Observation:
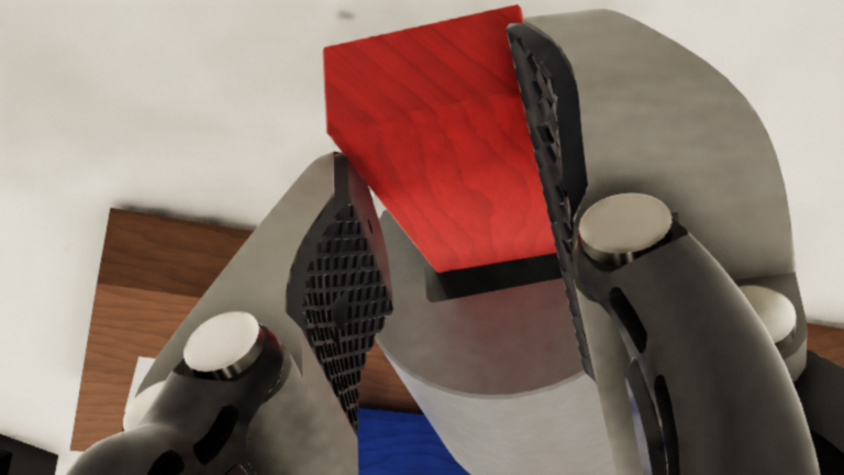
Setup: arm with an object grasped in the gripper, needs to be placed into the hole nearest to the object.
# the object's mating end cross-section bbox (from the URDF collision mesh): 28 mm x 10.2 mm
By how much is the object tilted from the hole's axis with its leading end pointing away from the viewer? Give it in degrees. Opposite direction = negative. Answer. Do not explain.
12
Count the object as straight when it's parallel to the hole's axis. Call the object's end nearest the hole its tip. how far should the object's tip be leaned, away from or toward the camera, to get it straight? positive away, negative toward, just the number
-12°
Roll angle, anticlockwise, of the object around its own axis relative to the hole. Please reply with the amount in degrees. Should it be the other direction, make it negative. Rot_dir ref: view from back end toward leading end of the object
-2
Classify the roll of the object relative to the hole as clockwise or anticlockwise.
Clockwise
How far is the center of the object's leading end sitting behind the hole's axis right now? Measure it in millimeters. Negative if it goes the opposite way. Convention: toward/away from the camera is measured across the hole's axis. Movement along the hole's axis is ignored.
-0.4
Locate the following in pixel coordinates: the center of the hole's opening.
(503, 256)
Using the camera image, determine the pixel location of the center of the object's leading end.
(501, 251)
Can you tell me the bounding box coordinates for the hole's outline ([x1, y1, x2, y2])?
[422, 209, 591, 303]
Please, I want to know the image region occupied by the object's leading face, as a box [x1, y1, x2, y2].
[434, 227, 571, 274]
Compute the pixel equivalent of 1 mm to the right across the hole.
4.9
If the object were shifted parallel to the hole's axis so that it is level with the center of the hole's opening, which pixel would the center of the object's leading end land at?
(504, 257)
